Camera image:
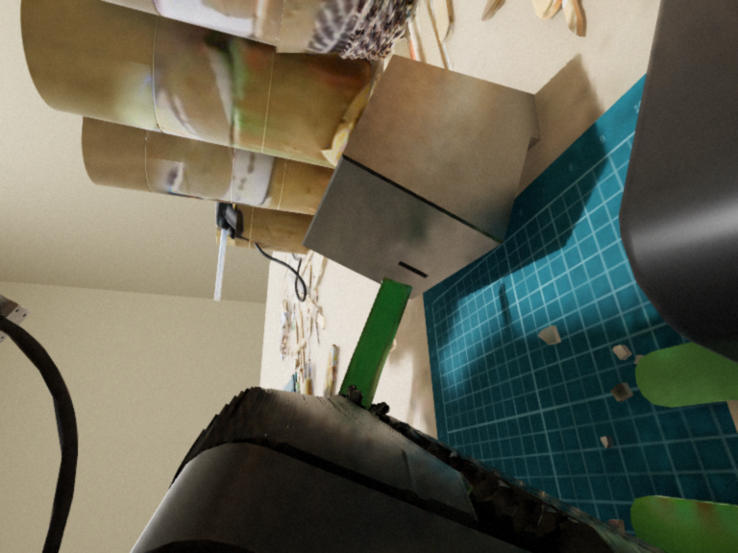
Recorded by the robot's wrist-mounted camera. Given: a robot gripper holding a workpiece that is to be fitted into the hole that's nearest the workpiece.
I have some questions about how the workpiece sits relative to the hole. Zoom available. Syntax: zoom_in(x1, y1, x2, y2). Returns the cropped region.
zoom_in(320, 220, 490, 390)
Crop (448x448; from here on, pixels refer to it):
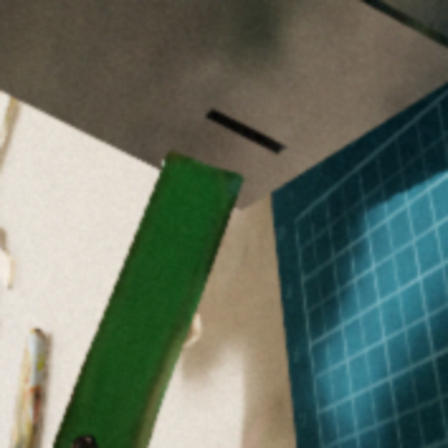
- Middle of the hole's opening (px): [245, 131]
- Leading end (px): [206, 163]
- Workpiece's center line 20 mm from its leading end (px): [148, 319]
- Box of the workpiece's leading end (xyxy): [167, 145, 245, 181]
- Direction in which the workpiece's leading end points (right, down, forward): [0.35, -0.85, 0.40]
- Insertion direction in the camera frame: [0.34, -0.84, 0.41]
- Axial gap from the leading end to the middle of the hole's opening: 6.8 mm
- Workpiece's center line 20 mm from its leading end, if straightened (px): [148, 319]

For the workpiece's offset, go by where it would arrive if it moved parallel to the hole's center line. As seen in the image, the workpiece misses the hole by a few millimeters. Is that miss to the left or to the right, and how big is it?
To the left, 3.1 mm

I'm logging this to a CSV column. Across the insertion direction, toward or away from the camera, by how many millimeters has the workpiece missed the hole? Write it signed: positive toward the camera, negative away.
2.2

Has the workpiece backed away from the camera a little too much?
No

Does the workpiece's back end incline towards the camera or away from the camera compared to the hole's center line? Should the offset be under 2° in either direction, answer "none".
none

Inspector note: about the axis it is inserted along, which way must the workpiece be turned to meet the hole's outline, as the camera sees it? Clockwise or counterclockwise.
clockwise
